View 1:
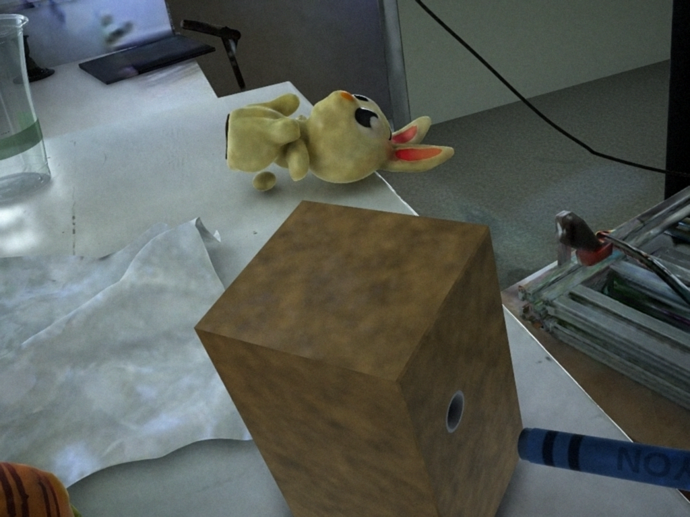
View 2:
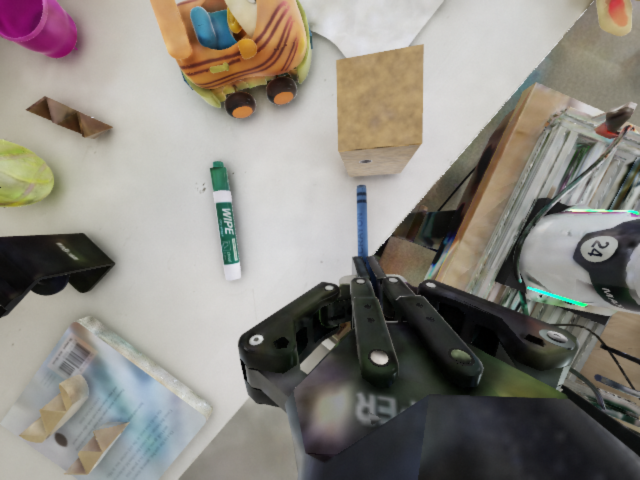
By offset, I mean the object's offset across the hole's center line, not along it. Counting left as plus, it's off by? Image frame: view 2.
3.5 mm
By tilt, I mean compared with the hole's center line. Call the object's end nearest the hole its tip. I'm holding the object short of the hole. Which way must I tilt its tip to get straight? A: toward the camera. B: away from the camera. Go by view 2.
A
